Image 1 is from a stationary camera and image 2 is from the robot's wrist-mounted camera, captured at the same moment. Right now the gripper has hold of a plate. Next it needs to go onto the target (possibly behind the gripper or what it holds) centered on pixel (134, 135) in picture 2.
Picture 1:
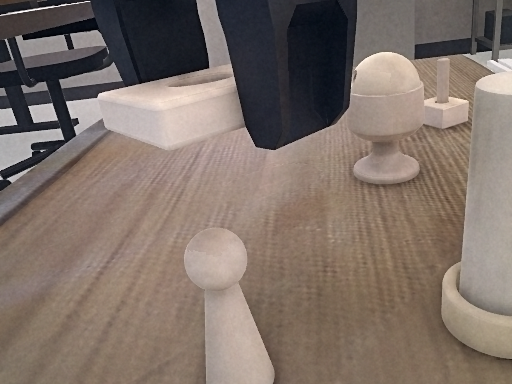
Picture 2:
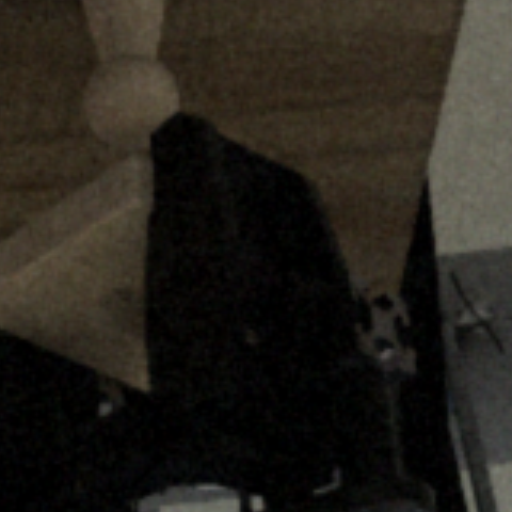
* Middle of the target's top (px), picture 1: x=210, y=232
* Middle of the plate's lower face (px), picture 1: x=209, y=117
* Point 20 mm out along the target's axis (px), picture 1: x=198, y=173
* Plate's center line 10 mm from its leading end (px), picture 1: x=202, y=80
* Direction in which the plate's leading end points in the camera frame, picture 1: [0.15, 0.92, 0.36]
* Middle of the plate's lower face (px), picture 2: x=146, y=264
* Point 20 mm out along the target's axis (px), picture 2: x=139, y=213
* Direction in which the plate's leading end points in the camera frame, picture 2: [0.02, -0.77, 0.63]
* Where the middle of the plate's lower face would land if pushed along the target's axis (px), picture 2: x=135, y=112
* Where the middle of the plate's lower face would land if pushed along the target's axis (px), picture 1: x=230, y=232

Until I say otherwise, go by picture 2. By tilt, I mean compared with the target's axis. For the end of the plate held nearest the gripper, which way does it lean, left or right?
left

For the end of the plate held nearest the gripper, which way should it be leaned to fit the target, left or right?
right

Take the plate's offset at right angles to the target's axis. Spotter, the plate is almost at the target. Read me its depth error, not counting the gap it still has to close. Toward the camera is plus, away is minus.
+7 mm

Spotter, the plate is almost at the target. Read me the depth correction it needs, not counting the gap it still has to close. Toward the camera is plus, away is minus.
-7 mm

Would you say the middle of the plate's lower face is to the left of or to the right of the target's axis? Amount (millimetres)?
Right, 1 mm

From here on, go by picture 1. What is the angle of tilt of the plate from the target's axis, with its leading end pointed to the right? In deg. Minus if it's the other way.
0

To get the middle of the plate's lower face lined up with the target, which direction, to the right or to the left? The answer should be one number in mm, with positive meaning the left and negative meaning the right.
+6
